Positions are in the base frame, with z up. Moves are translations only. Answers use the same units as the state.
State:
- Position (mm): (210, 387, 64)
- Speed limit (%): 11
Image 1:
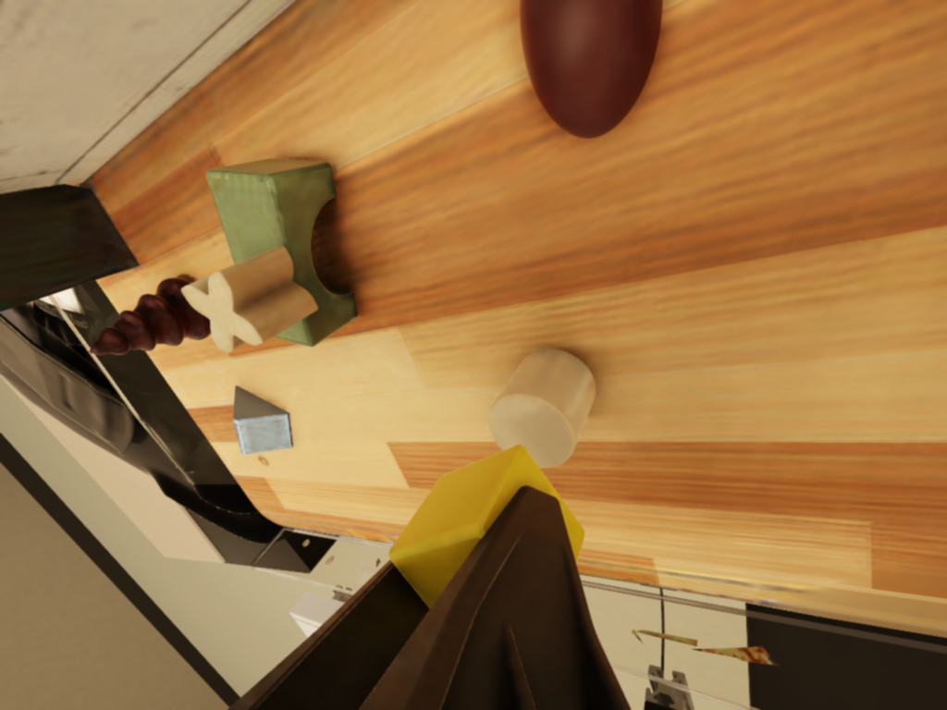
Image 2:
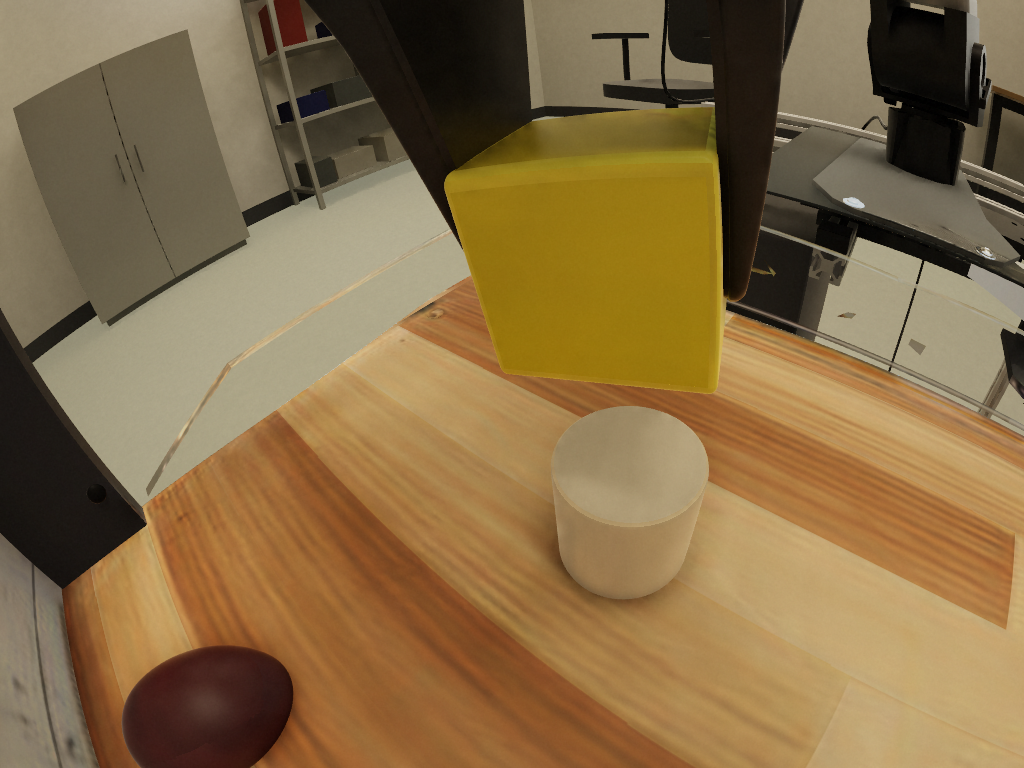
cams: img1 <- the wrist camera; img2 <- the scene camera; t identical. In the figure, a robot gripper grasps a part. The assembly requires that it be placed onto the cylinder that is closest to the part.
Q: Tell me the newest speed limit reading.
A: 11%
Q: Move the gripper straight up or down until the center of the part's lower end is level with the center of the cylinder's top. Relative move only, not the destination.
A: (0, 0, -26)
